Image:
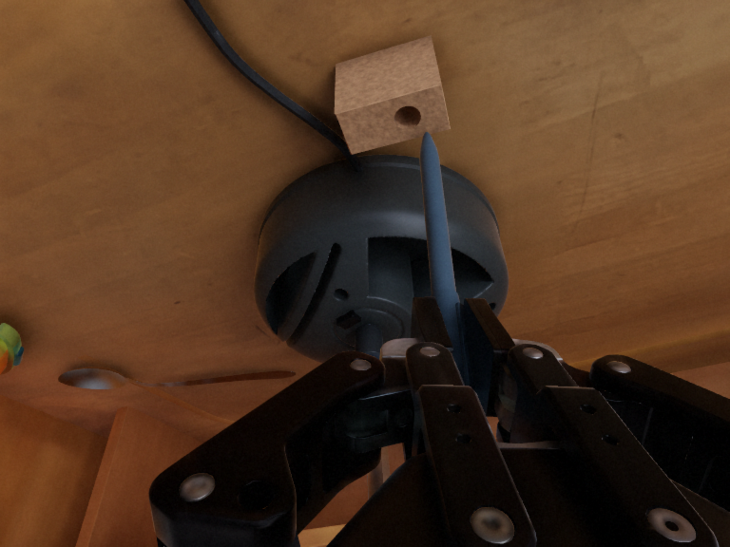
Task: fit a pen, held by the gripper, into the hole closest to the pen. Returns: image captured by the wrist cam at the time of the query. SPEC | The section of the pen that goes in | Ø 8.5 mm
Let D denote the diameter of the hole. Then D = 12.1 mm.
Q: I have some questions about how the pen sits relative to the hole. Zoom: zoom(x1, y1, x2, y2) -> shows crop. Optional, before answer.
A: zoom(370, 70, 470, 170)
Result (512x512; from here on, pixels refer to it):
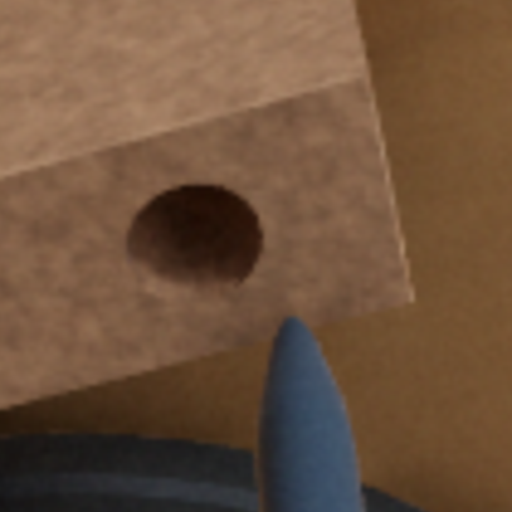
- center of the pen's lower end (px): (291,324)
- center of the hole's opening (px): (193,244)
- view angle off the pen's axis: 37°
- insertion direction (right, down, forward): [-0.02, -0.78, 0.63]
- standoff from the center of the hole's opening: 2.9 mm
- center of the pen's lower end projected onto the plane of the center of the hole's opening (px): (288,304)
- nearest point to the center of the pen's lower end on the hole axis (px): (196,264)

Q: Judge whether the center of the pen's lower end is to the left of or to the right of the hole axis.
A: right

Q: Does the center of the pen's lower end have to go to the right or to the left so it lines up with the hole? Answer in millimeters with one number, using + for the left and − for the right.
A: 7.5

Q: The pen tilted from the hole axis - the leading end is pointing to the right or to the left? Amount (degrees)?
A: right, 2°

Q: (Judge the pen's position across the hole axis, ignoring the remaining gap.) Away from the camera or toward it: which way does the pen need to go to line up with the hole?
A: toward

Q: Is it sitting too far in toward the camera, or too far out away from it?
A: Too far out away from it
